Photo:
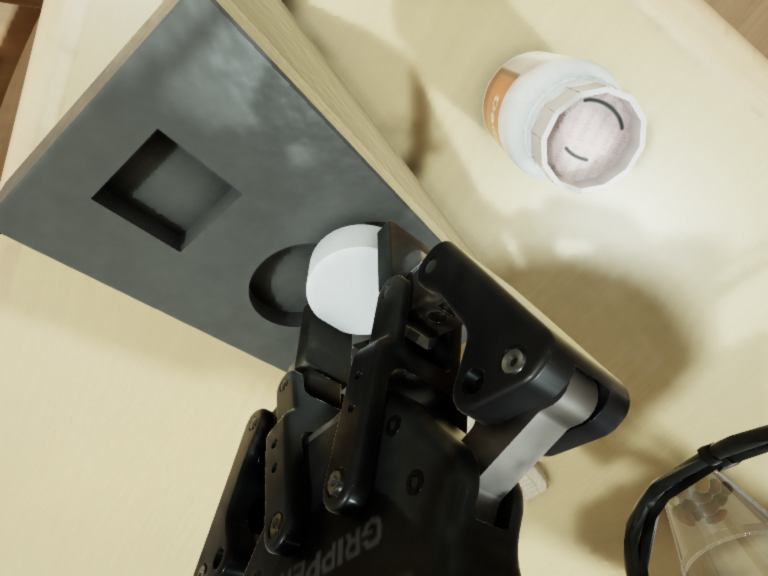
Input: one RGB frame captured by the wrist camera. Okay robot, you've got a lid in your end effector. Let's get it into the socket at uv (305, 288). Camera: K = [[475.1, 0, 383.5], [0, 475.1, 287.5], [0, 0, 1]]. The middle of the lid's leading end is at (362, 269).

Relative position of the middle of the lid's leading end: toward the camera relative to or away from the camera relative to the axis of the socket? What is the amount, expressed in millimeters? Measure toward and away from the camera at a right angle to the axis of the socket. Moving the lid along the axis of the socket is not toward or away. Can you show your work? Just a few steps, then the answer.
Leading end at (362, 269), socket at (305, 288)
Gap along the axis ≈ 7.6 mm
Pushed straight in, it lands at (358, 258)
Its miss has a component of 12.0 px toward the camera
Scale that way ≈ 1.73 px/mm
Offset = 12.0 / 1.73 = 6.9 mm
So: 6.9 mm toward
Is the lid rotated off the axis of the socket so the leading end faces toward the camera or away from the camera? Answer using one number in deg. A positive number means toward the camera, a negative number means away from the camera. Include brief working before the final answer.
If it were straight, the lid would be seen about 42° from end-on
It's seen about 35° from end-on
Its rear end leans 42 - 35 = 7° toward the camera, so its leading end points away from the camera
So: -7
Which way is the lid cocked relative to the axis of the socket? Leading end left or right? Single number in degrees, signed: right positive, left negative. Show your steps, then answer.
Leading end at (362, 269)
10 mm back along its center line: (362, 284)
If it were straight, that would be at (368, 285)
The difference has a component of 6.0 px left
At about 2.47 px/mm, that's 6.0 / 2.47 = 2.4 mm
Its rear end leans asin(2.4 / 10) = 14° that way, so its leading end points right
So: 14
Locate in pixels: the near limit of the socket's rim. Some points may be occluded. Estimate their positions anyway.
(289, 246)
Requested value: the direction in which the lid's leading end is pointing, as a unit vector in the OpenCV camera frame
[-0.02, -0.61, 0.79]
